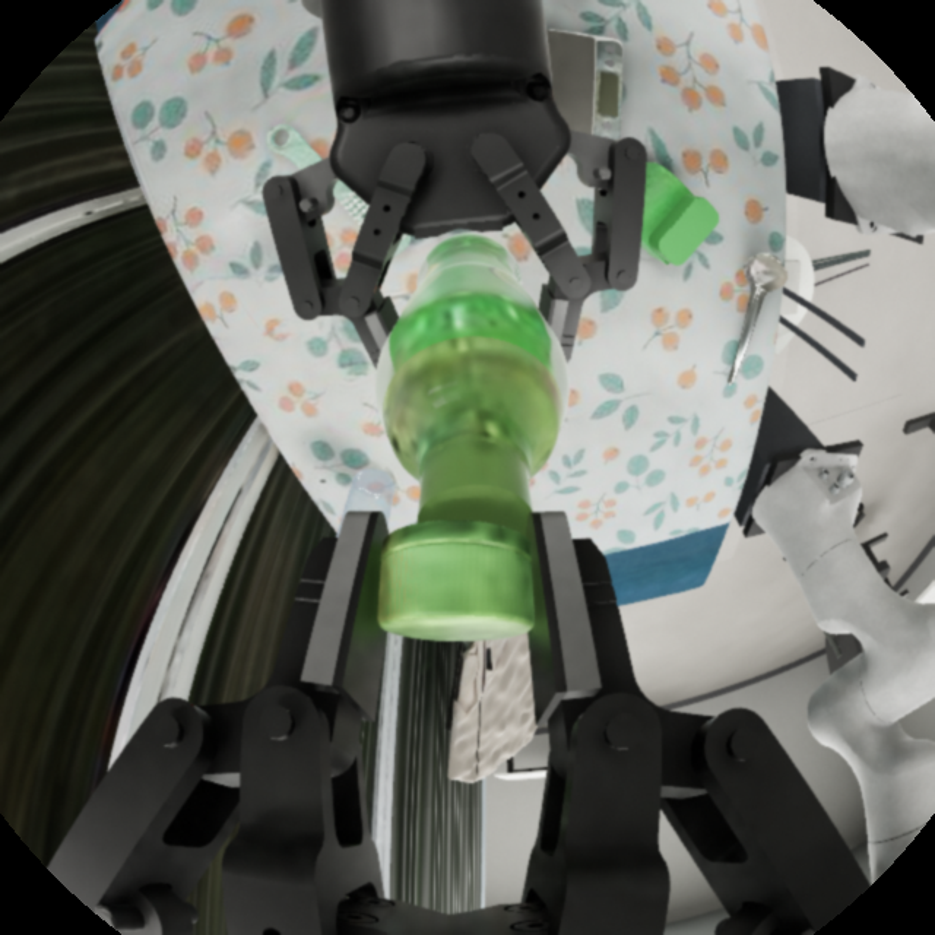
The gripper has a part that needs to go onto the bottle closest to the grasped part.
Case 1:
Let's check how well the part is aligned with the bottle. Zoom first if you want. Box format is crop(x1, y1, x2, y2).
crop(310, 410, 590, 690)
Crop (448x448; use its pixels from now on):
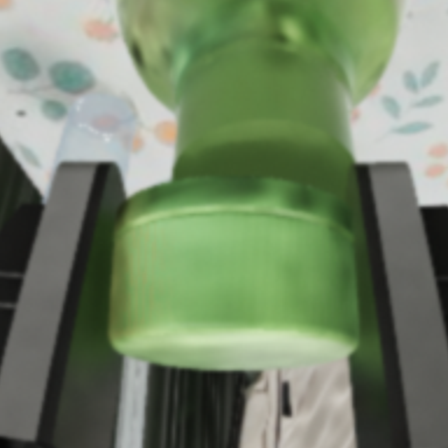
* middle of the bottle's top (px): [265, 187]
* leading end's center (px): [234, 224]
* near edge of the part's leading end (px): [232, 174]
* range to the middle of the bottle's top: 8.6 cm
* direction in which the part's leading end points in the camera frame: [0.00, -0.84, 0.54]
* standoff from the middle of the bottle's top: 6.1 mm
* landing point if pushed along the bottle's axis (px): [235, 188]
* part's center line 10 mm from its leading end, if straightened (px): [233, 292]
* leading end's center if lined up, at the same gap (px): [265, 224]

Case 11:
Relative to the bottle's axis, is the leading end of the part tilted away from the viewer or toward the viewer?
toward

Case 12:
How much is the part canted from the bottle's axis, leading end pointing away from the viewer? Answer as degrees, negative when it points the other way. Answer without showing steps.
-16

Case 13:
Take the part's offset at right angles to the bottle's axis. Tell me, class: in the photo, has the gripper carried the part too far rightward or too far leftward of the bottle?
It has carried it too far leftward.

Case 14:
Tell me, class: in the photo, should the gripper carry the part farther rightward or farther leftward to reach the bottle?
It should carry it farther rightward.
